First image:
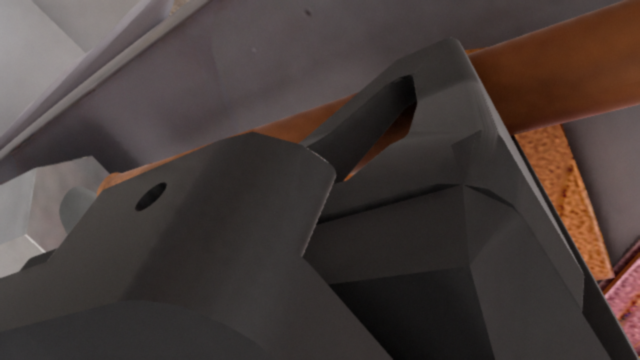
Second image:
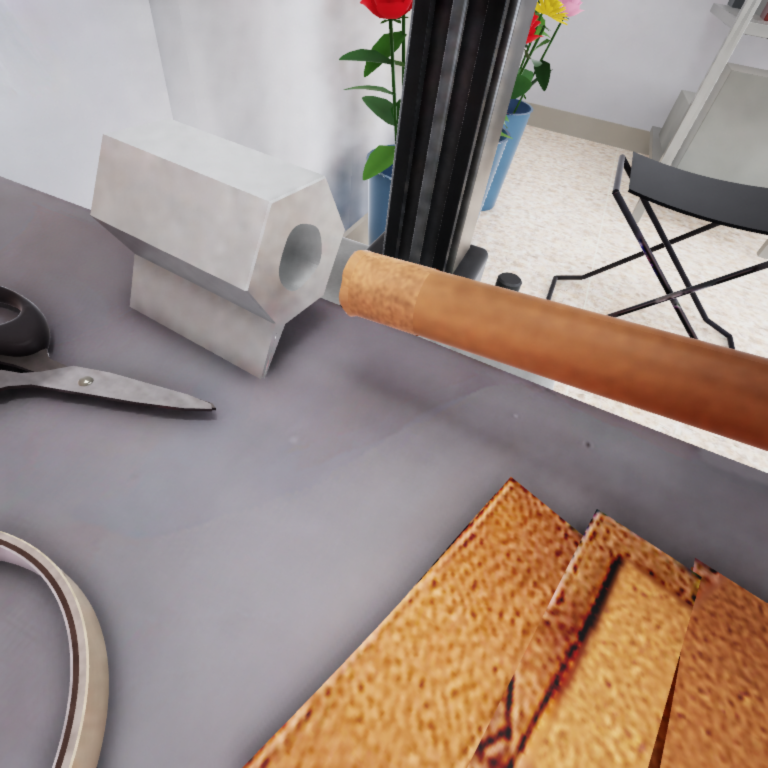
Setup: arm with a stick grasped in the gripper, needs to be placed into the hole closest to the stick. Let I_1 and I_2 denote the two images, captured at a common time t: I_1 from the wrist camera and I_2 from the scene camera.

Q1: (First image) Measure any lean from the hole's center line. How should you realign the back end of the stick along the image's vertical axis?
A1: Tilt it up
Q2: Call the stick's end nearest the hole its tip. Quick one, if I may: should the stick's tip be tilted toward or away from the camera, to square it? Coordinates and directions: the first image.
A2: Toward
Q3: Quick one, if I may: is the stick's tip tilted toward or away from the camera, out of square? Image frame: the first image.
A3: Away
